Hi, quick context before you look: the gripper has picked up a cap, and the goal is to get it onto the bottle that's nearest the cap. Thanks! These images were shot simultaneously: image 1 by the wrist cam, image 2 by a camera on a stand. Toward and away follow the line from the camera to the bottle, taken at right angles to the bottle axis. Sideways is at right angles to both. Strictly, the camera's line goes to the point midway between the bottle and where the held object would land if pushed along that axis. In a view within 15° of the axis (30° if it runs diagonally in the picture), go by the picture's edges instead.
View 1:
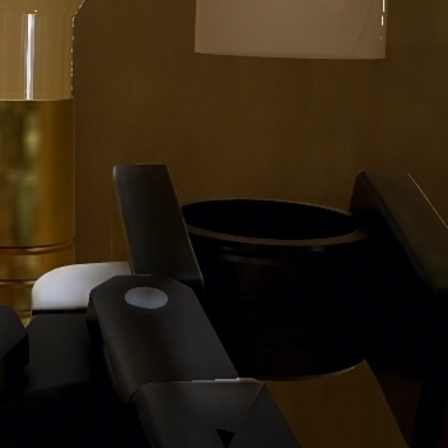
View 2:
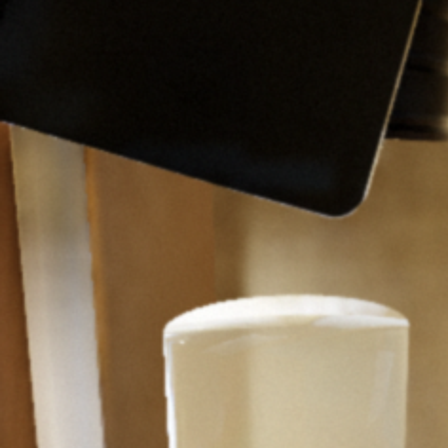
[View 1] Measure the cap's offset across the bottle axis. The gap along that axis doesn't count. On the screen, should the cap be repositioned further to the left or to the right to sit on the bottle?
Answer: It should be repositioned further to the right.
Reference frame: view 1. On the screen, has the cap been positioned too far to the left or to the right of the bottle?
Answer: It has been positioned too far to the left.
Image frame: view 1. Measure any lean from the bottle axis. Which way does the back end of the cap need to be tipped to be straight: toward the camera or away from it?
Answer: The back end needs to be tipped toward the camera.
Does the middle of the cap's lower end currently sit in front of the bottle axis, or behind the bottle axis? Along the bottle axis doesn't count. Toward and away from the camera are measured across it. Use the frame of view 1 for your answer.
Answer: Behind
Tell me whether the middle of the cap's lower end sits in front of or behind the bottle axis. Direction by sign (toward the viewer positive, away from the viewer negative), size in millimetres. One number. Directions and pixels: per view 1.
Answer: -1.5
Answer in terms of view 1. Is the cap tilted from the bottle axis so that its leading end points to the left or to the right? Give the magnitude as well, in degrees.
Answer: 1 degree right
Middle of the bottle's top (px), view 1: (288, 54)
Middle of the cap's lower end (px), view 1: (265, 218)
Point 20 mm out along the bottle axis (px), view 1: (281, 202)
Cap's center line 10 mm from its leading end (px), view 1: (261, 289)
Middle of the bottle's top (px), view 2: (294, 324)
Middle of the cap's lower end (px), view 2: (311, 123)
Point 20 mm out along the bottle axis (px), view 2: (293, 145)
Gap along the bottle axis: 22.5 mm
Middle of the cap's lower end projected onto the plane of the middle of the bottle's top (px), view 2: (310, 329)
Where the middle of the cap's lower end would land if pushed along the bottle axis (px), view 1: (272, 53)
